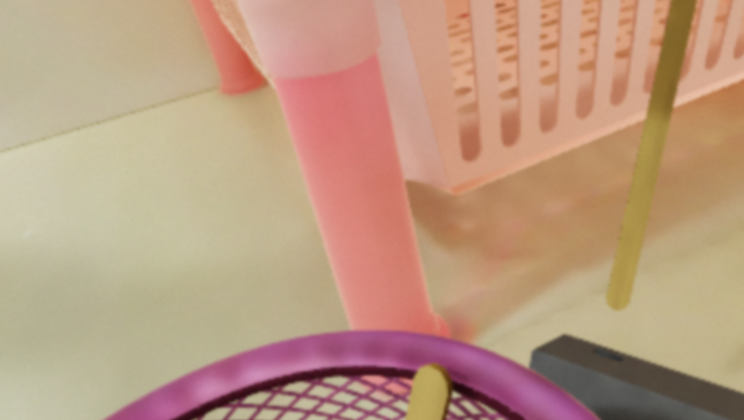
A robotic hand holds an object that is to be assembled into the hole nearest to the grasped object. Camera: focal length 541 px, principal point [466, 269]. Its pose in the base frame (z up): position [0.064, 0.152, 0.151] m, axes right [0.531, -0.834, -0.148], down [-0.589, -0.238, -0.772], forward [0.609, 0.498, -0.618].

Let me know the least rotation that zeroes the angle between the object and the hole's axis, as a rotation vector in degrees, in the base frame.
[1, -8, -1]
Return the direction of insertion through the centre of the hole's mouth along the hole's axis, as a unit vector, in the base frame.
[-0.51, 0.00, -0.86]
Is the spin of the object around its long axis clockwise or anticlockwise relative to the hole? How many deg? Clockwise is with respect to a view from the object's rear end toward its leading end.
Hard to tell from this view: probably between 1 deg anticlockwise and 42 deg anticlockwise. A closer look or another angle would help.
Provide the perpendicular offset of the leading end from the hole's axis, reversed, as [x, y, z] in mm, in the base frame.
[-0.1, -0.6, 0.0]
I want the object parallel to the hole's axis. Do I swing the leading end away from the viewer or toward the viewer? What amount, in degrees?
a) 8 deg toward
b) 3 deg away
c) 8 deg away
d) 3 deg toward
c
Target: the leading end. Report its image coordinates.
[615, 309]
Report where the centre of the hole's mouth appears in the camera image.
[607, 355]
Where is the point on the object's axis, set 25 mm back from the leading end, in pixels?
[637, 211]
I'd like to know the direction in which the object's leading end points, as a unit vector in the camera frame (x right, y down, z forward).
[-0.19, 0.98, 0.09]
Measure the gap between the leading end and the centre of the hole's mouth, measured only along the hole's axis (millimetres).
12.2
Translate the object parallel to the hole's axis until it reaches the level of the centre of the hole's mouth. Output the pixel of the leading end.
[605, 354]
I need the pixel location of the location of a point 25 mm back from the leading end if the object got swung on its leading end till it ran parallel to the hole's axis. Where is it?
[636, 211]
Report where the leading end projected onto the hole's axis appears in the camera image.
[617, 310]
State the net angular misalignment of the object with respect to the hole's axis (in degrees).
8
